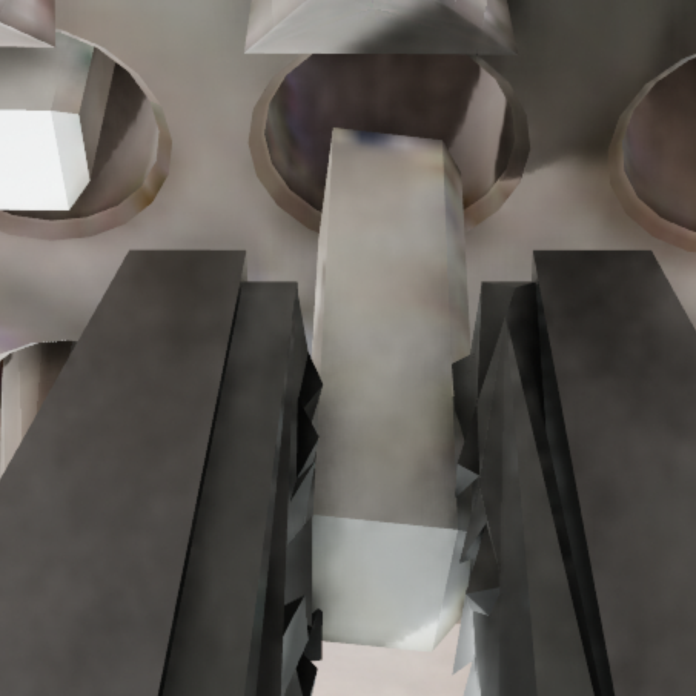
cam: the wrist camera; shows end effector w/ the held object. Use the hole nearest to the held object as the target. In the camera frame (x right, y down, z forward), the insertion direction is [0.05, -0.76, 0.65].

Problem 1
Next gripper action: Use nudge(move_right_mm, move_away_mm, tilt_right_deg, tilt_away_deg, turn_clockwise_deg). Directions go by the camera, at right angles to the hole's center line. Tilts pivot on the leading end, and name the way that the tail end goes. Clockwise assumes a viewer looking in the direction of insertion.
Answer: nudge(-0.2, -0.5, -1, 10, 0)
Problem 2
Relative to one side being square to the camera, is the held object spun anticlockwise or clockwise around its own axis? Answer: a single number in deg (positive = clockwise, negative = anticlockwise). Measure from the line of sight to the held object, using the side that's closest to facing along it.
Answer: 7
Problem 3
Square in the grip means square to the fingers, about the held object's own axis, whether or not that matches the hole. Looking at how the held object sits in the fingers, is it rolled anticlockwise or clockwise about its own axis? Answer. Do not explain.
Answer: clockwise
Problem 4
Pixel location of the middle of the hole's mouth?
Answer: (389, 146)
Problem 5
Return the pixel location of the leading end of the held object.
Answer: (389, 191)
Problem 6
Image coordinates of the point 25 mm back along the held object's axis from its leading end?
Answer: (388, 554)
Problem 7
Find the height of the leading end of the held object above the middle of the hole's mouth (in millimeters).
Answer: 2.6 mm
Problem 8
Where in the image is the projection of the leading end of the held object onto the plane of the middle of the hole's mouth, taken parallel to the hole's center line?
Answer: (391, 155)
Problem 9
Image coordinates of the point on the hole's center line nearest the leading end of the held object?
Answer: (387, 183)
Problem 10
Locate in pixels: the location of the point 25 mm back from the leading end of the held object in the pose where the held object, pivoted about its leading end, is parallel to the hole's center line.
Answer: (366, 634)
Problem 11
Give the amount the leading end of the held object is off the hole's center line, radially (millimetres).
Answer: 0.5 mm
